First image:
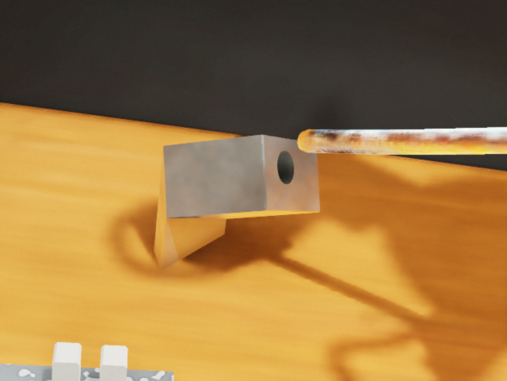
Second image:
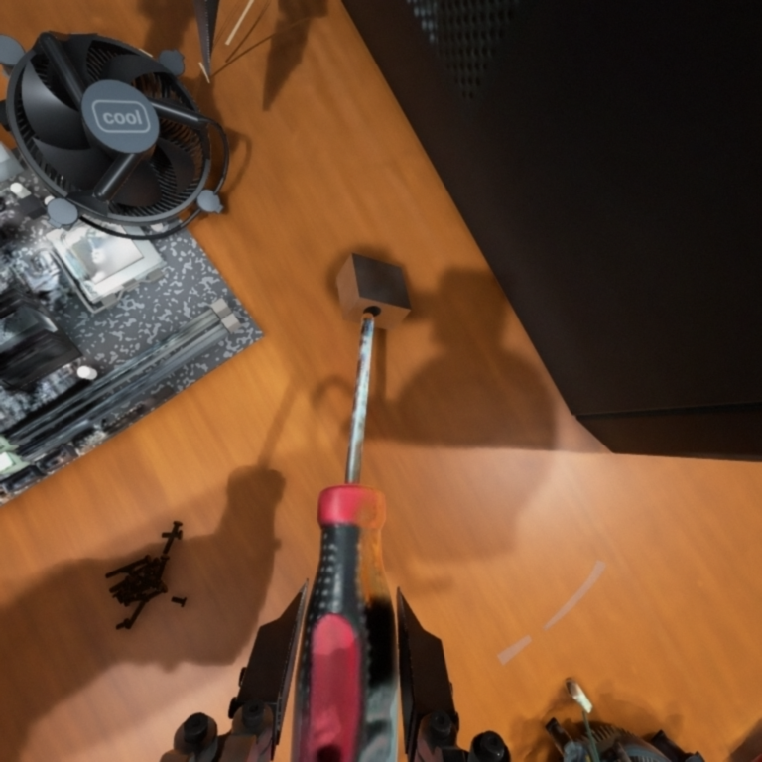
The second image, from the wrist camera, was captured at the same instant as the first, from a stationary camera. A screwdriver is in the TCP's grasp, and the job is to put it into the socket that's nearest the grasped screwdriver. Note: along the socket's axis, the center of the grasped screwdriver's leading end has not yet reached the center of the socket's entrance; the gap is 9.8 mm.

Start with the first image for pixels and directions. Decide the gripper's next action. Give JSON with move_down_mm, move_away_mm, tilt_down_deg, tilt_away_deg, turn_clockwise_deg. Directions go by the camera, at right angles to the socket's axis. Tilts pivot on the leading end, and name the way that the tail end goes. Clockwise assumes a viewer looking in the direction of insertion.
{"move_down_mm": 7.1, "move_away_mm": 7.0, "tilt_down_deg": -7, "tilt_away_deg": 8, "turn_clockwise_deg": 0}
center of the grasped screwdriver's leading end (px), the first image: (302, 140)
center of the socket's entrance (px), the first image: (285, 167)
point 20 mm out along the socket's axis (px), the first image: (347, 161)
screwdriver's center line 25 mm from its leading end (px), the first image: (379, 143)
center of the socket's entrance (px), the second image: (372, 311)
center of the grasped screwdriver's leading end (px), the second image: (367, 315)
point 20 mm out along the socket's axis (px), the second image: (377, 339)
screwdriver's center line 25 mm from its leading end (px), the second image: (366, 354)
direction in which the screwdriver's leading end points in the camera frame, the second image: [0.02, -0.89, 0.45]
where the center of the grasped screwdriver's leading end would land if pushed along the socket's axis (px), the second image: (365, 301)
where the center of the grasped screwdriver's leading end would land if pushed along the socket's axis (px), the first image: (272, 144)
